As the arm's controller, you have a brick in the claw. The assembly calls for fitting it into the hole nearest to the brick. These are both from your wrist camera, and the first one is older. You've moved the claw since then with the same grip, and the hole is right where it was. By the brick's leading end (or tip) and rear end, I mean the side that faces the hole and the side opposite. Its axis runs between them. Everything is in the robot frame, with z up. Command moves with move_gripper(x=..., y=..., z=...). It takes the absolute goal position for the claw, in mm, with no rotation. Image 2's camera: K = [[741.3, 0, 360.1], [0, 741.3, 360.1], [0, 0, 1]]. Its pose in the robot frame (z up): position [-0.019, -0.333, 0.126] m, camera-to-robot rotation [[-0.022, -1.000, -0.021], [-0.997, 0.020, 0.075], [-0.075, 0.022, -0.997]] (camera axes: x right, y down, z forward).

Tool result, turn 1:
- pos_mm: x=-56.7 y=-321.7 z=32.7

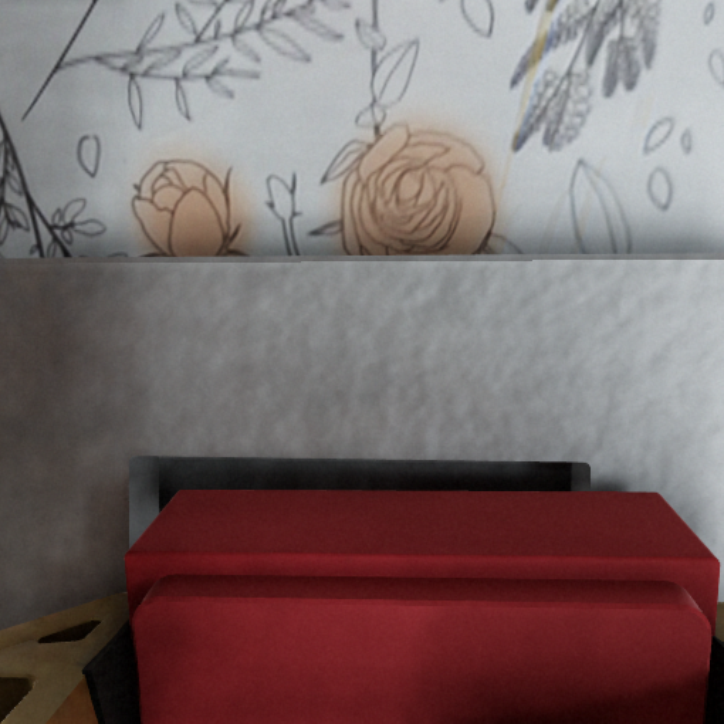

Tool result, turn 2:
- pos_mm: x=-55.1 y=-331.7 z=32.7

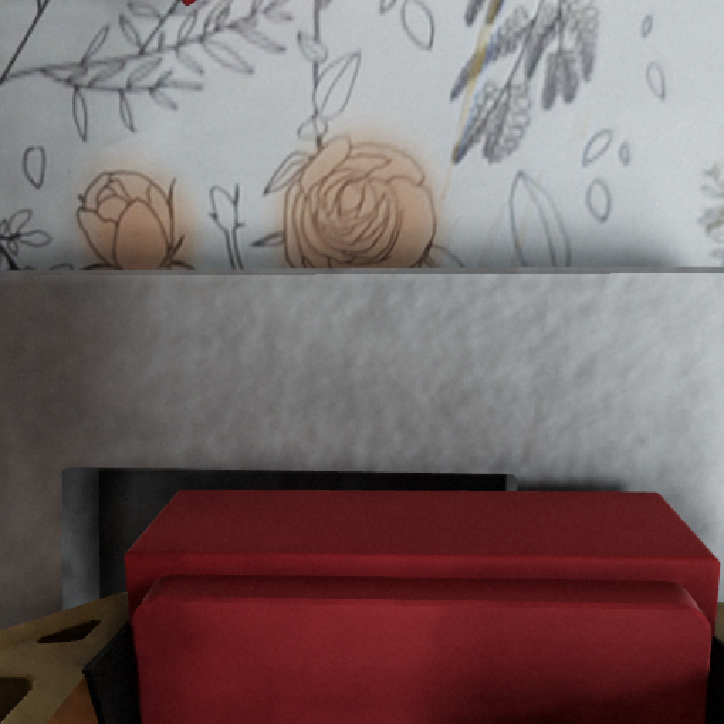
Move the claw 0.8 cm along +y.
move_gripper(x=-55.1, y=-323.7, z=32.7)
